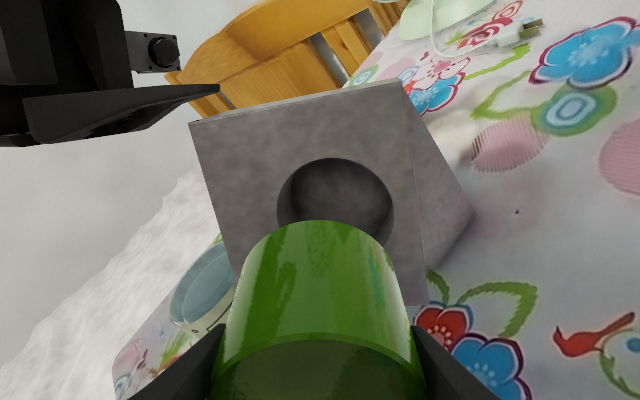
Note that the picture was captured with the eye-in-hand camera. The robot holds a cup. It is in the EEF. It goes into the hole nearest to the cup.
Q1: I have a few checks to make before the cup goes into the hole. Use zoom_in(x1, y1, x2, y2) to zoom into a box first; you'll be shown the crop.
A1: zoom_in(160, 70, 490, 400)
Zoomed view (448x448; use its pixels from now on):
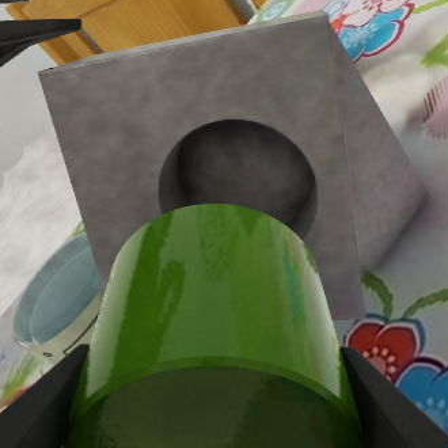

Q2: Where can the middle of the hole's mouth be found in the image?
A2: (236, 197)

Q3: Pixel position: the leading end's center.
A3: (214, 294)

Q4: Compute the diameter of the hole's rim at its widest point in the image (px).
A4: 161

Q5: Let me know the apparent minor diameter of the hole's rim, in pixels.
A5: 147

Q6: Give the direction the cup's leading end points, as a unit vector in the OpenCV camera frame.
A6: [0.00, -0.45, 0.89]

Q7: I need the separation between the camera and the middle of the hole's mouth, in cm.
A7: 16.5 cm

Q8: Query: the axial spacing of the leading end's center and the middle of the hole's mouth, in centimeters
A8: 4.6

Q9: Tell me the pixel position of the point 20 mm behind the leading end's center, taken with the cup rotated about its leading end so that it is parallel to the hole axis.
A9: (199, 347)

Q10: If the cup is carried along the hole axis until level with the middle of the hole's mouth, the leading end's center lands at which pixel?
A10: (237, 218)

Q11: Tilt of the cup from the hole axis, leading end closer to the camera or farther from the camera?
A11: Closer

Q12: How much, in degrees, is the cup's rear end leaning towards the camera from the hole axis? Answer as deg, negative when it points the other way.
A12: -4

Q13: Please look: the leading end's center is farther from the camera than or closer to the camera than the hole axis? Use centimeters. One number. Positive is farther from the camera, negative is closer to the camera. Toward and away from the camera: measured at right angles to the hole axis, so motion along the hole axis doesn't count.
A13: +0.7

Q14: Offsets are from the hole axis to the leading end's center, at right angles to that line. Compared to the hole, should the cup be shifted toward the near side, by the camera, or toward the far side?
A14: Toward the near side, 7 mm.

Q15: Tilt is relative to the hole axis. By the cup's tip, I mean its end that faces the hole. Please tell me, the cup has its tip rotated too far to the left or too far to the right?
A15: Too far to the left.

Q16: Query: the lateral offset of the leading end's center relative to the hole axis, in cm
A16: 0.7
